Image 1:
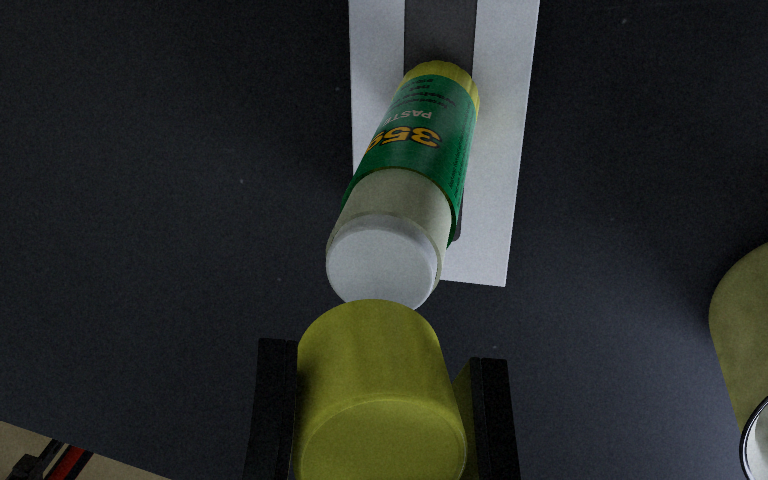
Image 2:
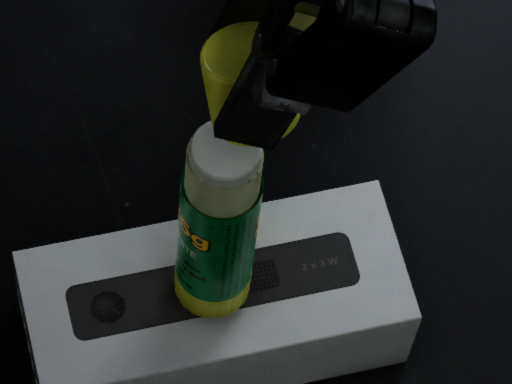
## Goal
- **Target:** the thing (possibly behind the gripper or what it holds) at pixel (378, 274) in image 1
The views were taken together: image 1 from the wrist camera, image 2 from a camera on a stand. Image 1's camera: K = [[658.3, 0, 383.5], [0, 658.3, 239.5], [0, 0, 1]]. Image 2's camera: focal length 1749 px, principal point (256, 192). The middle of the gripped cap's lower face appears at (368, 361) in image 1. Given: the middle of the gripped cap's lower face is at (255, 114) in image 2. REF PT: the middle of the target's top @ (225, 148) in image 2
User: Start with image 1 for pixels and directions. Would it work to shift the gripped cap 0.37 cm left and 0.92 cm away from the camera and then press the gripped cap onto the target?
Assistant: No. That move goes the wrong way. Swing the gripped cap's back end 14° left and 11° away from the camera, pivoting on its leading end. Move the gripped cap 0.37 cm left and 0.92 cm toward the camera. Then push it straight on.
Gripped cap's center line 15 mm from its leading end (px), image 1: (374, 408)
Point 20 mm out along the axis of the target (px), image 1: (358, 332)
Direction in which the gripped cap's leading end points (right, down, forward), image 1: [-0.10, -0.43, 0.90]
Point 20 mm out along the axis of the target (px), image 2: (228, 118)
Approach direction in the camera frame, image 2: [-0.06, 0.47, 0.88]
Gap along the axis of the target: 1.73 cm
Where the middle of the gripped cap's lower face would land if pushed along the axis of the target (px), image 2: (252, 140)
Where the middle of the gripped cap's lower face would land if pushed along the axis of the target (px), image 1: (384, 310)
